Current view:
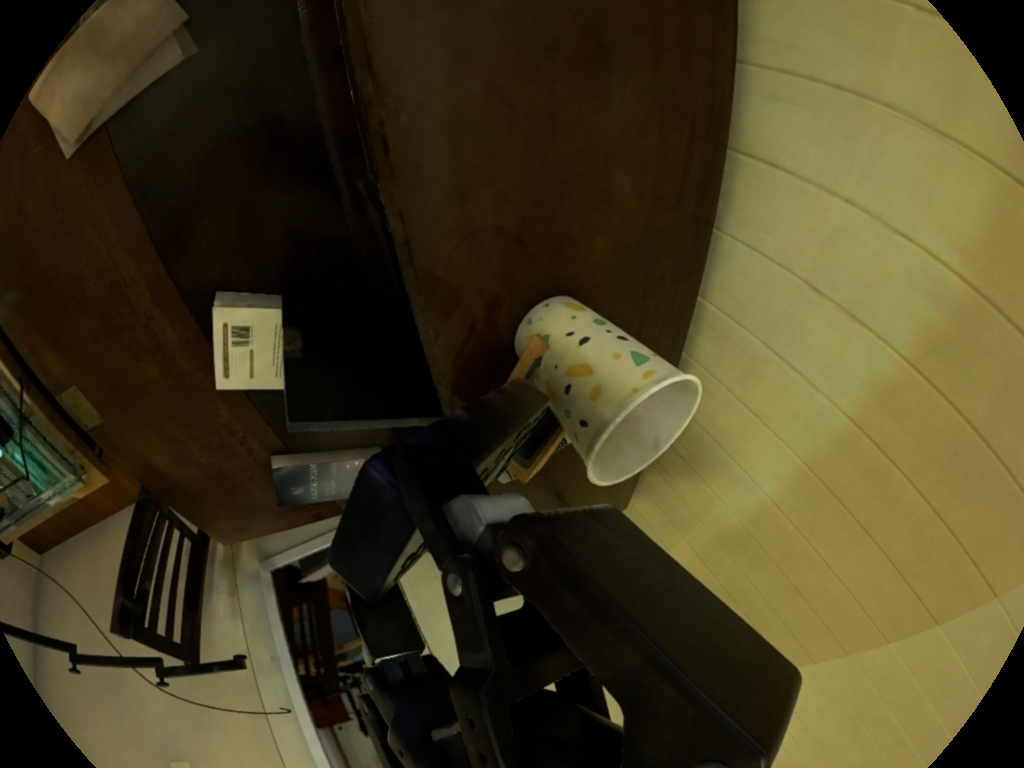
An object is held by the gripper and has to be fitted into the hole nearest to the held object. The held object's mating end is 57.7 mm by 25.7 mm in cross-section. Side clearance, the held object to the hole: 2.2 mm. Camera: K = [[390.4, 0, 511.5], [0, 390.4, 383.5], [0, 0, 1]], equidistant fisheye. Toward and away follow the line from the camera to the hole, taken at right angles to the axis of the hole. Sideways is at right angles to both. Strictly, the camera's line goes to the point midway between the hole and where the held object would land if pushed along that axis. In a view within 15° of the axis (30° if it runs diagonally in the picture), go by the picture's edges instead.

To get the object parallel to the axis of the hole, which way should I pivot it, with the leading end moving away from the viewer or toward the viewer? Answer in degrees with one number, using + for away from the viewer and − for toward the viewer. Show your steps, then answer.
Leading end at (513, 422)
50 mm back along its center line: (480, 450)
If it were straight, that would be at (468, 451)
The difference has a component of 10.6 px toward the viewer
At about 1.51 px/mm, that's 10.6 / 1.51 = 7.0 mm
Its back end leans asin(7.0 / 50) = 8° that way, so its leading end points away from the viewer
Answer: -8

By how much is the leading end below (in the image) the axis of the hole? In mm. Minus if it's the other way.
-2.7

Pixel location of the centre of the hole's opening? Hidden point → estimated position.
(533, 415)

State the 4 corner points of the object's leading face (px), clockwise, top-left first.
(520, 376), (552, 399), (508, 465), (478, 443)

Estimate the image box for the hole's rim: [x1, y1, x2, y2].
[495, 363, 576, 462]

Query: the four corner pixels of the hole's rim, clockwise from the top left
(538, 363), (576, 392), (528, 462), (495, 434)

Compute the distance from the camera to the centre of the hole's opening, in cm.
25.5 cm

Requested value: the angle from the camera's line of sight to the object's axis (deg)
26 degrees

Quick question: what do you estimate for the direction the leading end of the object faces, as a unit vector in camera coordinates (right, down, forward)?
[0.33, -0.19, 0.92]

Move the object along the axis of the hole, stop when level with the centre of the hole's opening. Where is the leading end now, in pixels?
(528, 413)
